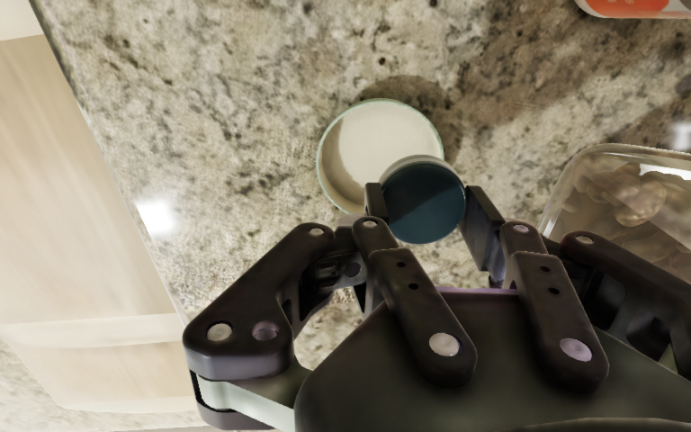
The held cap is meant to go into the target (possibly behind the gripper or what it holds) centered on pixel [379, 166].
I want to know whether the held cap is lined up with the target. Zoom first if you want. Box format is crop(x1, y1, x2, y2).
crop(210, 0, 550, 340)
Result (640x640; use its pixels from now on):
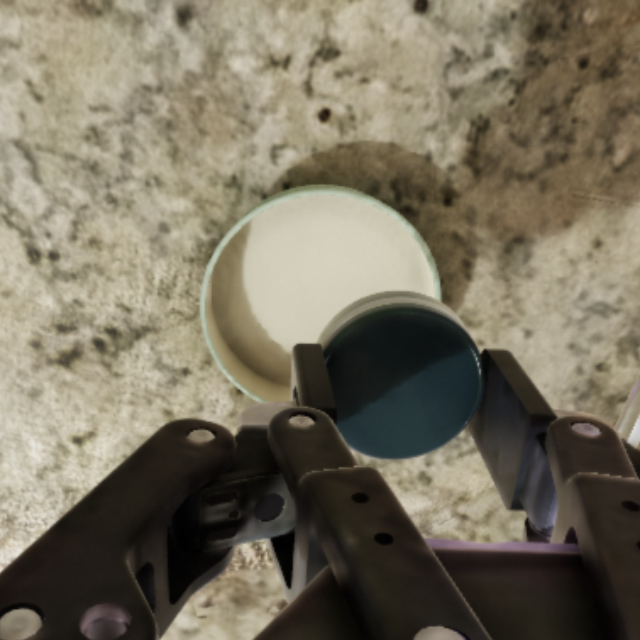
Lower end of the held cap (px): (391, 366)
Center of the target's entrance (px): (319, 312)
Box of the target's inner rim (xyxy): [206, 195, 435, 412]
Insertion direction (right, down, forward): [0.03, -0.48, 0.88]
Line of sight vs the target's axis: 21°
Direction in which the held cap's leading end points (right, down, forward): [0.05, -0.47, 0.88]
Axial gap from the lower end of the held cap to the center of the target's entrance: 41 mm
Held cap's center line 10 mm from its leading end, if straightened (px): (397, 384)
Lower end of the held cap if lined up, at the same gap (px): (328, 370)
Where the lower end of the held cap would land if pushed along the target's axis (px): (372, 309)
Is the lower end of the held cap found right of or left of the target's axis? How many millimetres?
16 mm right
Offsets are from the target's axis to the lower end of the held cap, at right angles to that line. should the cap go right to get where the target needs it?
no
